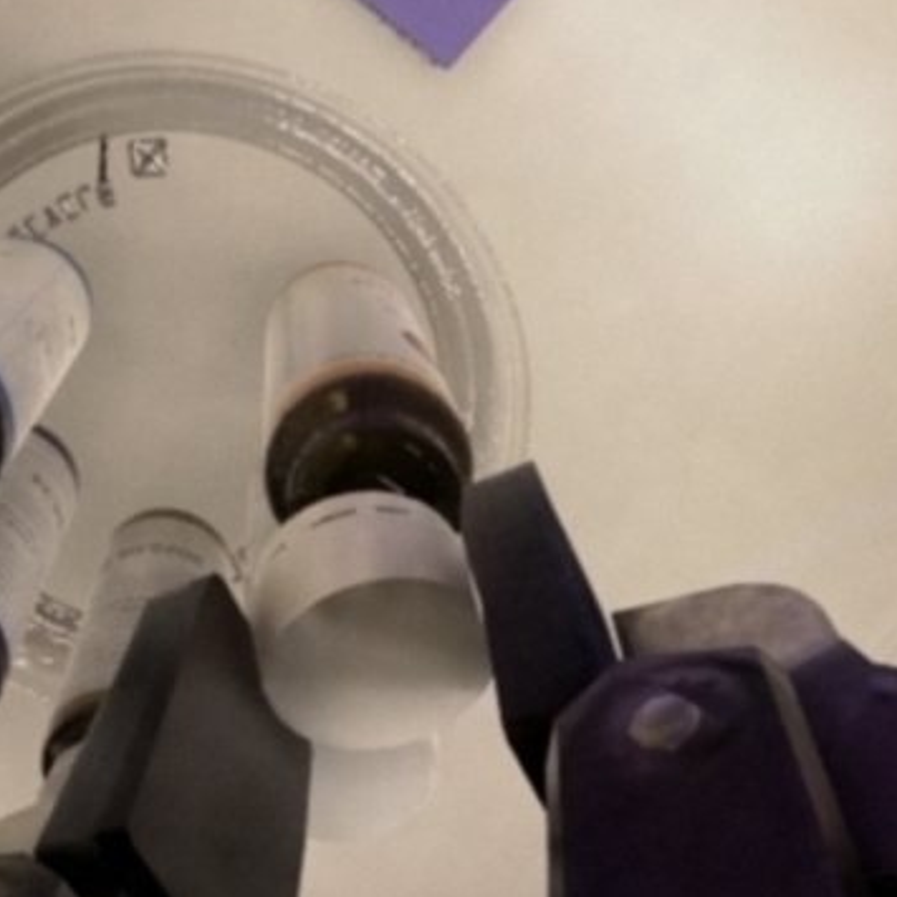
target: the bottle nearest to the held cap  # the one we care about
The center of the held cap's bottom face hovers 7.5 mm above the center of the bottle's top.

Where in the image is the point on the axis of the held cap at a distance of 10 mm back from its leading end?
[377, 645]
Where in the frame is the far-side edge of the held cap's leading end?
[372, 653]
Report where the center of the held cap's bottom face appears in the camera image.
[359, 578]
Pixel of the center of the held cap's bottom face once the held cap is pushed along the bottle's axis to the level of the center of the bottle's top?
[353, 542]
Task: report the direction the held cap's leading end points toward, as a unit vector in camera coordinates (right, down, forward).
[-0.13, -0.42, 0.90]
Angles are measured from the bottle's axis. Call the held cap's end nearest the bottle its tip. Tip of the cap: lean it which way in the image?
Right
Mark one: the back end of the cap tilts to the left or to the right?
right
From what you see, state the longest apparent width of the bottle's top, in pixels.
176 px
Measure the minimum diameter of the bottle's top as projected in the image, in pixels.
155 px
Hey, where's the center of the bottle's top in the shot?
[377, 513]
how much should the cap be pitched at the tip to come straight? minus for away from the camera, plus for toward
-9°
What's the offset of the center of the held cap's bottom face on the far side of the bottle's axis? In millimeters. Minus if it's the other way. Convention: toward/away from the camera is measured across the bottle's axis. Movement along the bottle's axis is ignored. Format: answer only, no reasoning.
+2.8
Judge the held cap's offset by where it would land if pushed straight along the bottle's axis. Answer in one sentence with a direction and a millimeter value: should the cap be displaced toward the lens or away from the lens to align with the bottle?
It should be displaced 2.8 mm toward the lens.
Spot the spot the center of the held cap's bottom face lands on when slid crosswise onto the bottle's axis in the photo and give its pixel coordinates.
[384, 548]
